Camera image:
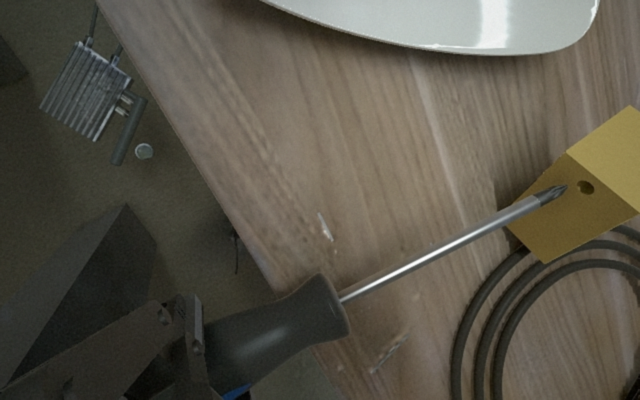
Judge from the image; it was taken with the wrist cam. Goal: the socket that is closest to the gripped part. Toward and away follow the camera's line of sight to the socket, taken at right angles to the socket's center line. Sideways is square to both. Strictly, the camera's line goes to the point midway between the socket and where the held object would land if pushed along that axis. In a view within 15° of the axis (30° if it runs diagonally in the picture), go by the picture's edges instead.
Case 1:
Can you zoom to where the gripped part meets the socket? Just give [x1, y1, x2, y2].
[500, 130, 610, 240]
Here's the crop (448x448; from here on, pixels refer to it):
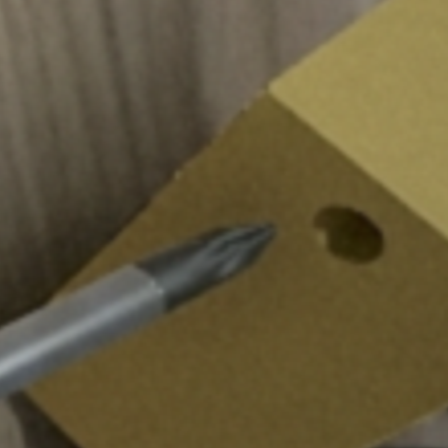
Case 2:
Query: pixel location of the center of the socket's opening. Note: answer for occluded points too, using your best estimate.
(347, 234)
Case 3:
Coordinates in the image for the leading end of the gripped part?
(273, 226)
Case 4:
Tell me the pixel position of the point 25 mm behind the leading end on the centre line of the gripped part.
(56, 334)
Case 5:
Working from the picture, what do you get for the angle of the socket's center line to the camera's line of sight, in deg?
47°
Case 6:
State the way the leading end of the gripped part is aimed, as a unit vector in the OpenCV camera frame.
[0.89, -0.45, 0.00]
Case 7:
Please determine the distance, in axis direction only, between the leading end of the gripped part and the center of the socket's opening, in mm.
5.1 mm
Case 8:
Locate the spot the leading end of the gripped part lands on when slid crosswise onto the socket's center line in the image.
(314, 260)
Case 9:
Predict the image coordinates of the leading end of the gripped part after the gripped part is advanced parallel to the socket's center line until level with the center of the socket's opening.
(306, 201)
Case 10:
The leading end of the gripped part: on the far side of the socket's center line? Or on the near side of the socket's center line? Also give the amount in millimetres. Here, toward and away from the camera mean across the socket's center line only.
far side, 0.2 mm
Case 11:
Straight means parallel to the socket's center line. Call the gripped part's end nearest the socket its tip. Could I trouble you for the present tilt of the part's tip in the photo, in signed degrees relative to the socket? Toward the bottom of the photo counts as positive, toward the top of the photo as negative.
+10°
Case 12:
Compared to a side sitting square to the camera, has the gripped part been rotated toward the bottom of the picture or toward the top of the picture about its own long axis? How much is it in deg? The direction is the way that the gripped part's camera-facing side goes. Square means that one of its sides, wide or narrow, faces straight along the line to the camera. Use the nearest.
down, 17°
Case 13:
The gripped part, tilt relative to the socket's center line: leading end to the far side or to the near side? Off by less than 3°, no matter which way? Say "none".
near side
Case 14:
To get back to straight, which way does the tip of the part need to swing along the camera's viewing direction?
Away from the camera
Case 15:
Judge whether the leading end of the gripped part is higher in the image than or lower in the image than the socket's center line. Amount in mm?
higher, 4.9 mm
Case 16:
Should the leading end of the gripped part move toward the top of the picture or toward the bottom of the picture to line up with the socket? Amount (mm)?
down, 4.9 mm
